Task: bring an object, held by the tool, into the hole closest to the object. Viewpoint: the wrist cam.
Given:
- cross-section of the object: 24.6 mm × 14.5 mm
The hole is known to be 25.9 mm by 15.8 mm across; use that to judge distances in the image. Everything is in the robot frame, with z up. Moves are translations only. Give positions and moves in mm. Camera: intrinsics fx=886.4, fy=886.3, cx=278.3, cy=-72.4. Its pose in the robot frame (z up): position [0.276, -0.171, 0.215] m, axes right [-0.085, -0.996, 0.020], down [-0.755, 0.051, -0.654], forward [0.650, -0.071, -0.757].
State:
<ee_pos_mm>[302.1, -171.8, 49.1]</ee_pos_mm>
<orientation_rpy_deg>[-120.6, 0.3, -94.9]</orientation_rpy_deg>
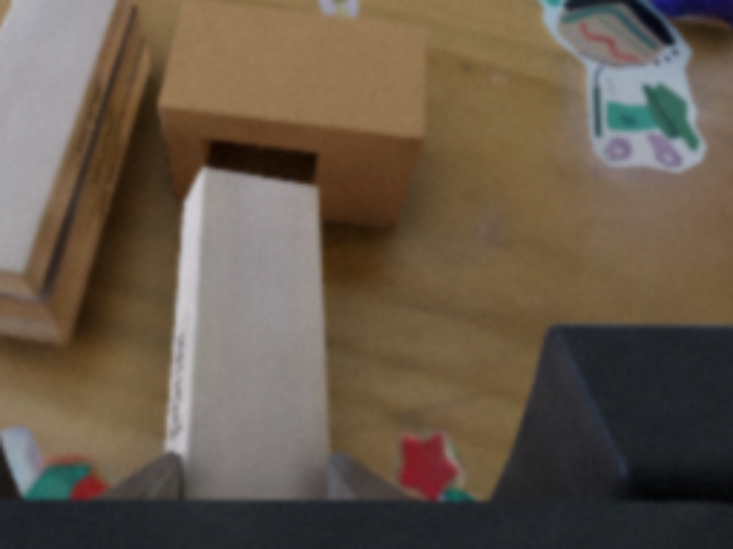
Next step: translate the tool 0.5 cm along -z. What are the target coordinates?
[302.1, -171.8, 44.1]
